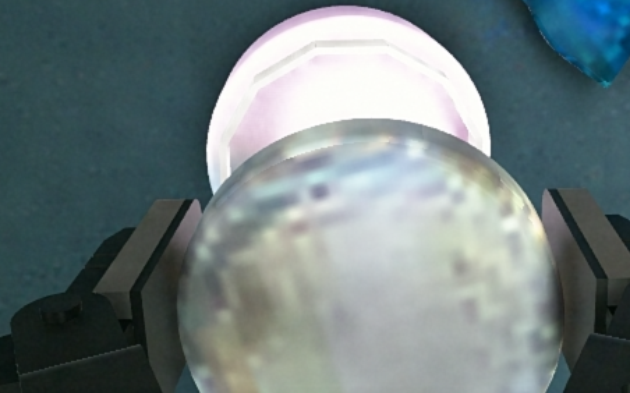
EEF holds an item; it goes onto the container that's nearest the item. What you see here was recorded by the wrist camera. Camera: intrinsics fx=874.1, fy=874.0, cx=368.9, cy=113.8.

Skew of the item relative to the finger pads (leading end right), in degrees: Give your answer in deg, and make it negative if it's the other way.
0
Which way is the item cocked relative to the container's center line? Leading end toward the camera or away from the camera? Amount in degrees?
Toward, 1°
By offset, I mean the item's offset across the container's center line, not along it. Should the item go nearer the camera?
Yes
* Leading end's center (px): [370, 293]
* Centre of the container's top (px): [353, 176]
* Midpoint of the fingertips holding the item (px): [371, 248]
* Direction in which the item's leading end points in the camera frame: [0.00, -0.29, 0.96]
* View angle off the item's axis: 28°
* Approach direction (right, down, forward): [-0.09, -0.26, 0.96]
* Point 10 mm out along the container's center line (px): [356, 193]
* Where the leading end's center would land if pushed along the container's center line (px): [353, 212]
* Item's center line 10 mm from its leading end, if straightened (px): [376, 323]
